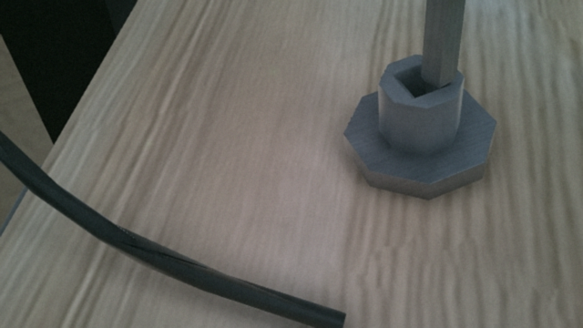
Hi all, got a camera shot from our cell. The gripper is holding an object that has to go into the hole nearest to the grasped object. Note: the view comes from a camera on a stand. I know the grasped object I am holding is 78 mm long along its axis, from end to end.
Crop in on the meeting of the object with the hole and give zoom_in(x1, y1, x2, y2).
zoom_in(370, 0, 530, 160)
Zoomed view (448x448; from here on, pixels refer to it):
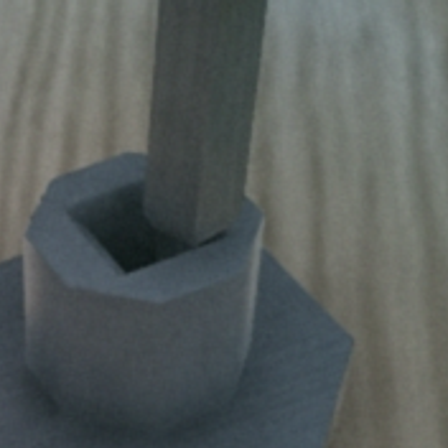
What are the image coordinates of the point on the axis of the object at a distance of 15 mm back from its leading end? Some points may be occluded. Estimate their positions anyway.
(203, 101)
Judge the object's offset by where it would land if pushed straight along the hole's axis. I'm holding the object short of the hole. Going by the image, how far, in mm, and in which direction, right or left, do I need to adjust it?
5.0 mm, left
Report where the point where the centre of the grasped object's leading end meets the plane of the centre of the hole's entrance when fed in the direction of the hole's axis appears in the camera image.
(190, 234)
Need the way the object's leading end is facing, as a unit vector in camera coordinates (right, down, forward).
[0.07, 0.76, 0.64]
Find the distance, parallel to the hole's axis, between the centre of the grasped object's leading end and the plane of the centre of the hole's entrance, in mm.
1.0 mm
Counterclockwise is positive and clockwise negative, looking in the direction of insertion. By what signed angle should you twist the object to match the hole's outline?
-18°
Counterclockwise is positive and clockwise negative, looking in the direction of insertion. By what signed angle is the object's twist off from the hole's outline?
+18°
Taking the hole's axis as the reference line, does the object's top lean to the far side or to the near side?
far side
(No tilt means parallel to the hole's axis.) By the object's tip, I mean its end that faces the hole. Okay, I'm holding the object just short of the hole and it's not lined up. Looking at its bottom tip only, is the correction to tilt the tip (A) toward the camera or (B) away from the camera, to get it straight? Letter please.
B
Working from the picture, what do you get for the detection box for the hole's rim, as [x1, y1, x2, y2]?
[67, 174, 221, 272]
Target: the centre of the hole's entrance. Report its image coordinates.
(143, 222)
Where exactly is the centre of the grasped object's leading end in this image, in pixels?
(190, 227)
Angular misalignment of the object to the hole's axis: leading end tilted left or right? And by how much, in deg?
1° left
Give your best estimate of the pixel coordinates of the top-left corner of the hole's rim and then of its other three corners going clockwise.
(67, 209), (163, 174), (221, 235), (121, 272)
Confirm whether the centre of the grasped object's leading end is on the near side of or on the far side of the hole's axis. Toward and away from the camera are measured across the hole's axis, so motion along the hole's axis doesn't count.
near side
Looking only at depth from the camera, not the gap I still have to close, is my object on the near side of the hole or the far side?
It's on the near side.
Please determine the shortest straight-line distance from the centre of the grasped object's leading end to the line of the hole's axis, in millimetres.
5.3
